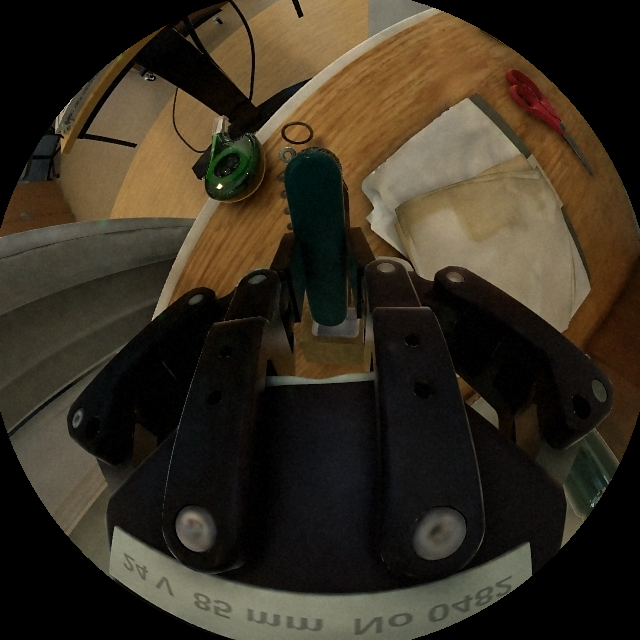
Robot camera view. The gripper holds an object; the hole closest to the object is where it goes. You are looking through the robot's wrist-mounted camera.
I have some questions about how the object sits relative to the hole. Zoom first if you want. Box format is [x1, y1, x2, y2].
[220, 180, 410, 370]
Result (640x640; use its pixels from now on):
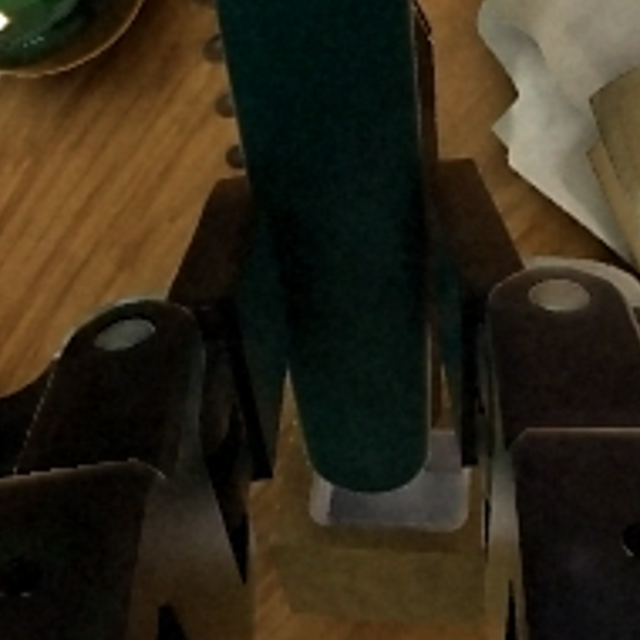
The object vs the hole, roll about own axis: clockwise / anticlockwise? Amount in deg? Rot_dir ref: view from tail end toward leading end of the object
2° anticlockwise
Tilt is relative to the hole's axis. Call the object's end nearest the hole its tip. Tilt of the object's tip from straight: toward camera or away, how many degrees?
Toward, 2°
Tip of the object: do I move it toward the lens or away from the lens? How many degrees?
Away from the lens, 2°
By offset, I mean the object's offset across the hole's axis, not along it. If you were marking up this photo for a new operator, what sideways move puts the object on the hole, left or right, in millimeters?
Right, 3.0 mm
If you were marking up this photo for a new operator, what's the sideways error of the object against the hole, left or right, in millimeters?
Left, 3.0 mm
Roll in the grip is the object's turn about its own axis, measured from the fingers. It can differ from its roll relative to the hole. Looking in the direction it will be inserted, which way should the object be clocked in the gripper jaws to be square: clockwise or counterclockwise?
Counterclockwise
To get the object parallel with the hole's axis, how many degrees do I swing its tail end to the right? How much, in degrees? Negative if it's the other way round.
1
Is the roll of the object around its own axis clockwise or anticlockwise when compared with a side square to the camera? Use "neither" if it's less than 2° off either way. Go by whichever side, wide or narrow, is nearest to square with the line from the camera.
clockwise
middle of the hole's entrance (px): (391, 476)
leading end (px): (373, 465)
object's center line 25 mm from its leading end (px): (360, 359)
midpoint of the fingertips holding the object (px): (353, 237)
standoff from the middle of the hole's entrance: 4.1 mm
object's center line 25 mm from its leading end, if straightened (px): (362, 363)
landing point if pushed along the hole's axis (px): (374, 479)
